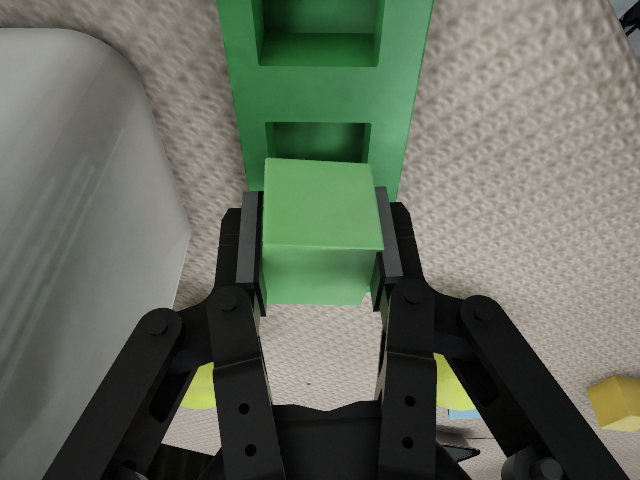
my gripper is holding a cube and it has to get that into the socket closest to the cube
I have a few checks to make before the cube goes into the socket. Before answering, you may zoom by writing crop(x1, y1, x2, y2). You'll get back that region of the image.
crop(210, 70, 450, 310)
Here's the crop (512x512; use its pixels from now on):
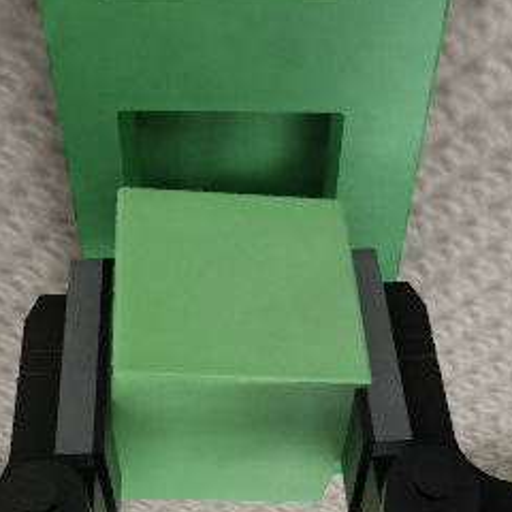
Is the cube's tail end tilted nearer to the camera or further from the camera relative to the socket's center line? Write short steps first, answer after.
Leading end at (219, 266)
30 mm back along its center line: (227, 413)
If it were straight, that would be at (214, 406)
The difference has a component of 6.7 px further from the camera
At about 3.83 px/mm, that's 6.7 / 3.83 = 1.7 mm
Its tail end leans asin(1.7 / 30) = 3° that way, so its leading end points nearer to the camera
=> further
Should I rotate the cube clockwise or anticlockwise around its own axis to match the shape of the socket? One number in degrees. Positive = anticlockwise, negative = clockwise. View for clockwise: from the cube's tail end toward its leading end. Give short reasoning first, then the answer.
Across its leading end, its midline runs from (114, 261) to (321, 271)
Matched to the socket, that would run from (114, 270) to (323, 262)
So it's rolled about 7° clockwise
=> 7
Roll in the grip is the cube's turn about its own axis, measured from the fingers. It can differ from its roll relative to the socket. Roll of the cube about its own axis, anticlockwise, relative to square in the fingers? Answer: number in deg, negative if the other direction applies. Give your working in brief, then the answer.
Across its leading end, its midline runs from (114, 261) to (321, 271)
Square in the fingers, that would run from (114, 270) to (323, 262)
So it's rolled about 7° clockwise
=> -7
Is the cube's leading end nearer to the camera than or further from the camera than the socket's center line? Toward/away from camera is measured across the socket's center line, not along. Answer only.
further
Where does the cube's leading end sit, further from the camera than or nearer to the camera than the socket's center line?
further
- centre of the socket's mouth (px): (230, 198)
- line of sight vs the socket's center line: 42 degrees
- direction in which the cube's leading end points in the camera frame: [-0.05, -0.81, 0.58]
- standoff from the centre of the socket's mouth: 14.7 mm
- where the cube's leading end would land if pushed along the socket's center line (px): (221, 208)
